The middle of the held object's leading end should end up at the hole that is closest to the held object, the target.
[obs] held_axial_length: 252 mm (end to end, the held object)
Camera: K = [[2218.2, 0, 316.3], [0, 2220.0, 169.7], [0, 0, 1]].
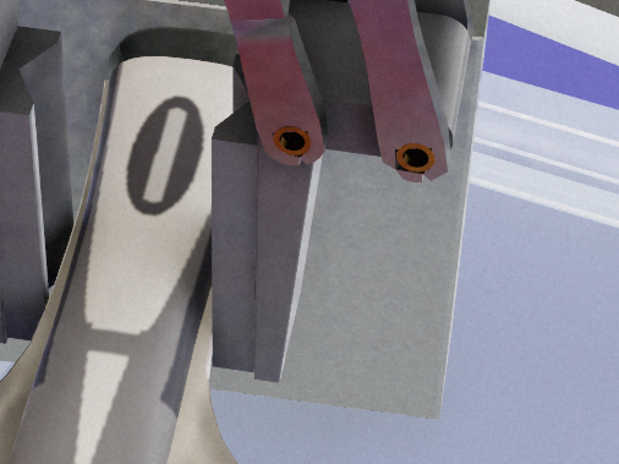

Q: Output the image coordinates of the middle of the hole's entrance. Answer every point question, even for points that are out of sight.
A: (200, 81)
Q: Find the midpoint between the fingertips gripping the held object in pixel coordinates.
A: (142, 308)
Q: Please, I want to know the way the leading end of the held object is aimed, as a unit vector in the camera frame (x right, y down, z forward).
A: [0.16, -0.72, 0.67]
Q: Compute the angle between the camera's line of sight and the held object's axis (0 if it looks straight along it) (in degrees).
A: 47°
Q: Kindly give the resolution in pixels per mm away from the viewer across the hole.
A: 4.0
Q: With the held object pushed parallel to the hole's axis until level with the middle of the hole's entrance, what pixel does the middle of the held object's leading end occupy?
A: (196, 93)
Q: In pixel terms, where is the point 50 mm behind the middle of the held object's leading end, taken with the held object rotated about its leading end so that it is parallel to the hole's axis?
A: (142, 275)
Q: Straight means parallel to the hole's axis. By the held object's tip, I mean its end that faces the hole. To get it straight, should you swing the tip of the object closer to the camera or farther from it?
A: farther
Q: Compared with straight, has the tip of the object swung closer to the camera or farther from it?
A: closer
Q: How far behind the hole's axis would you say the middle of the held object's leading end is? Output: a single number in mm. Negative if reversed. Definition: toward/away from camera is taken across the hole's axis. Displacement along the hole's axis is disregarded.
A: +3.2
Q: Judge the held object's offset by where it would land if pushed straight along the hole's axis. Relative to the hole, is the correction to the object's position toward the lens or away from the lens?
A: Toward the lens
